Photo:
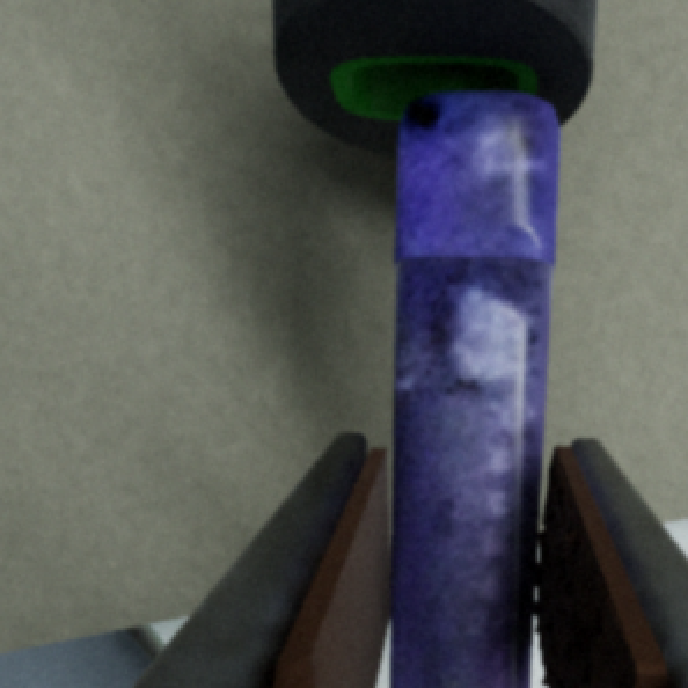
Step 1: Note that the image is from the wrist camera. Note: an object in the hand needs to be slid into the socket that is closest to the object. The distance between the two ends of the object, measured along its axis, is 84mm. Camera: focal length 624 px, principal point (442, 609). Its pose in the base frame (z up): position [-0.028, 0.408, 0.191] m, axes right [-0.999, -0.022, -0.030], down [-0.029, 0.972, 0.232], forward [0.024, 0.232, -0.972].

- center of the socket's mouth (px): (434, 91)
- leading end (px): (479, 111)
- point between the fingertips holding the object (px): (464, 532)
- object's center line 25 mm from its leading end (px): (472, 318)
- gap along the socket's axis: 3.1 mm
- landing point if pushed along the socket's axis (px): (480, 83)
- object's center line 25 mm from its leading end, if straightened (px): (473, 321)
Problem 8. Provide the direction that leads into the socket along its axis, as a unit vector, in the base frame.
[0.00, -1.00, 0.00]
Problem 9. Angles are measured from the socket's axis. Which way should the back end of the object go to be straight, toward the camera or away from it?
Away from the camera, by 3.6°.
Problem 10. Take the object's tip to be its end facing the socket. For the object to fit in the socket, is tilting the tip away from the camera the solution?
No
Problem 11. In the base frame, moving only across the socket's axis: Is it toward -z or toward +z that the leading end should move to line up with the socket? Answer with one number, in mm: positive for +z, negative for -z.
-1.7
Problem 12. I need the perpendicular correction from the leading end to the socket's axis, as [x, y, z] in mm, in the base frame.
[6.0, 0.0, -1.7]
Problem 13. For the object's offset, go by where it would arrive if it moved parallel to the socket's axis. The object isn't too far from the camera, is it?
No, it isn't.
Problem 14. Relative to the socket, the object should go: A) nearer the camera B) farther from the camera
B
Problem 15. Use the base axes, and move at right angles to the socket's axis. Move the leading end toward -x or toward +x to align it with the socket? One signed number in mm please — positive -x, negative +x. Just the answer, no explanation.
-6.0
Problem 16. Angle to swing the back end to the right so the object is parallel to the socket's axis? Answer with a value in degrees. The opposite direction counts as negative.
0.3
